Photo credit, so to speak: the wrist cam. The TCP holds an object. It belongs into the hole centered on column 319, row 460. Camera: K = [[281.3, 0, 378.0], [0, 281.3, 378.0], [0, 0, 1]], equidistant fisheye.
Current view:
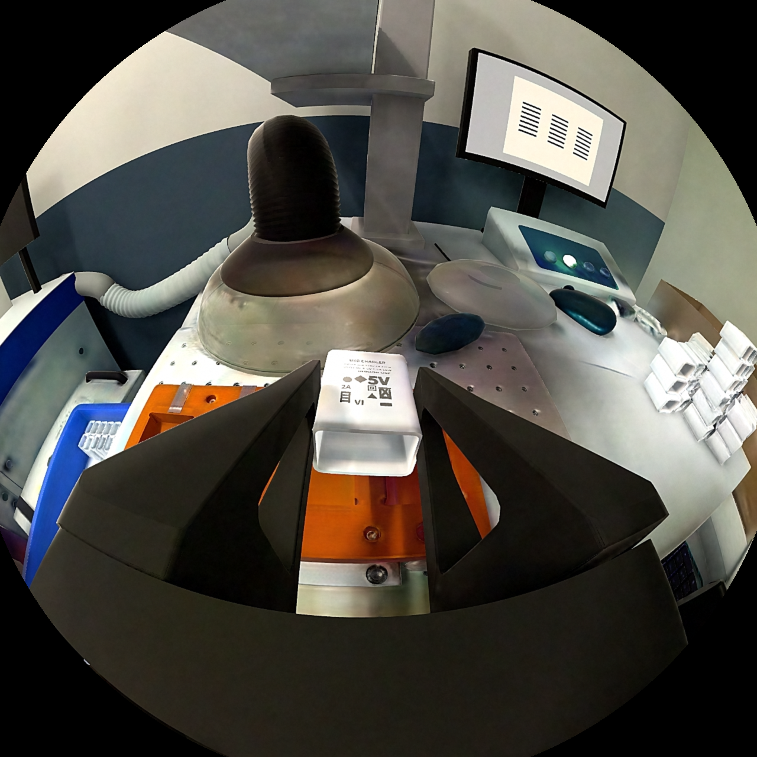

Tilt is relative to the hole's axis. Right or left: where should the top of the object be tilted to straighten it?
left
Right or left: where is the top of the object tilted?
right
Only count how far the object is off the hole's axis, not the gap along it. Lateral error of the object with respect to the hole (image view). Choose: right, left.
Right
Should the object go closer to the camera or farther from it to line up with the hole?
Farther
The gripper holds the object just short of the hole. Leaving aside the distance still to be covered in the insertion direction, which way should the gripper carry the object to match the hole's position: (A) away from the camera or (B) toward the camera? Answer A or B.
A
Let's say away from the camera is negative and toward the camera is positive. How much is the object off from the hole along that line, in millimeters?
+4.0 mm
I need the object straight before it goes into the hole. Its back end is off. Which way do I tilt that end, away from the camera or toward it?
Toward the camera.
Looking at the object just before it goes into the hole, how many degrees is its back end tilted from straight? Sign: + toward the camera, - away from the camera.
-9°
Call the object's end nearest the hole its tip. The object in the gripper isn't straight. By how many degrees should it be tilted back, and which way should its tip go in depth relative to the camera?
9°, tip away from the camera
